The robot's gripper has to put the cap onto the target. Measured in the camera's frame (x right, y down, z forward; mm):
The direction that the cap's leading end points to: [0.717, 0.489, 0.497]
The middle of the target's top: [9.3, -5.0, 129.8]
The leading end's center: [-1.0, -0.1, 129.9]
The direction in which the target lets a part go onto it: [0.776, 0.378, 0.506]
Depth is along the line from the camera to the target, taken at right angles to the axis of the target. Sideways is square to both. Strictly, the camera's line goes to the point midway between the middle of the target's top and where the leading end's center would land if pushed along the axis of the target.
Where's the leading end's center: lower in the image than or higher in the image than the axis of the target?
Lower
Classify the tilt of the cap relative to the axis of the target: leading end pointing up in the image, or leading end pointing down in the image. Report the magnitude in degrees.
Down, 7°
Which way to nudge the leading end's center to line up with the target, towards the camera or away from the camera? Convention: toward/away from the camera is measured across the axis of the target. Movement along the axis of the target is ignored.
Towards
